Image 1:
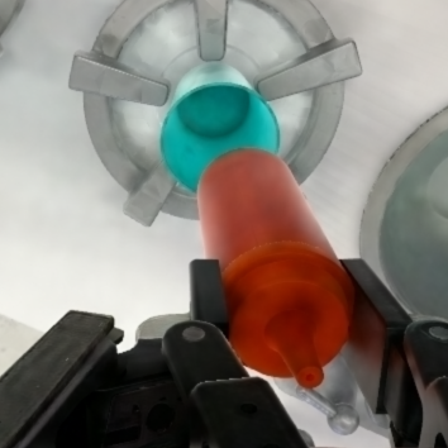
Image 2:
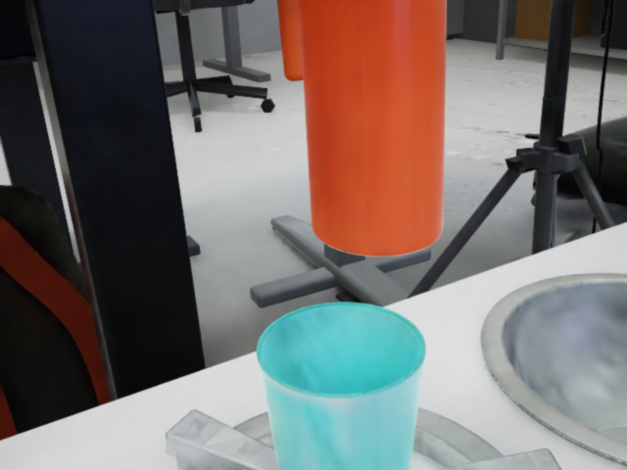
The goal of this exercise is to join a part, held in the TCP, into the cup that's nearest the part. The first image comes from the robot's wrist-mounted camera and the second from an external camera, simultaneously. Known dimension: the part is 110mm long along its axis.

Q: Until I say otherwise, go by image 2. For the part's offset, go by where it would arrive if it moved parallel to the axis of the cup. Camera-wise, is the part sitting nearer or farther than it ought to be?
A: farther
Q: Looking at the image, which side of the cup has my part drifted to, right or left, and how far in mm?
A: Right, 10.5 mm
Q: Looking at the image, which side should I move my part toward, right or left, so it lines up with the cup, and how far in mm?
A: Left, 10.5 mm
